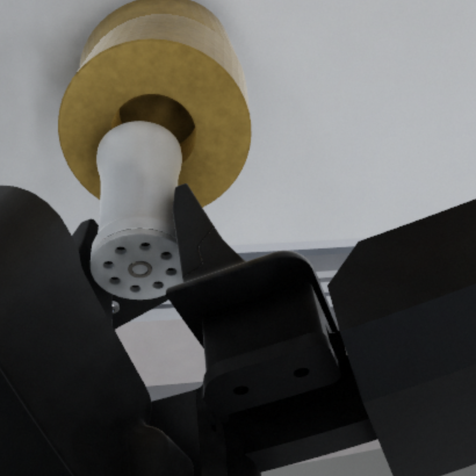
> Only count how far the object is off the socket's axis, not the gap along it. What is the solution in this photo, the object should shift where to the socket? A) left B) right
B
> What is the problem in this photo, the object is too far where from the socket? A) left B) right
A
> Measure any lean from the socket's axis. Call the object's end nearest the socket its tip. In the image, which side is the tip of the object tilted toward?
Left
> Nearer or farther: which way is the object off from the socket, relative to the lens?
Farther
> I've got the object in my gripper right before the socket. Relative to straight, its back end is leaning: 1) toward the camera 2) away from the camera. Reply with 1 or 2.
2
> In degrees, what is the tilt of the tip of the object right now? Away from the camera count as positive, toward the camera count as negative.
-10.6°
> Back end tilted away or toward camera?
away
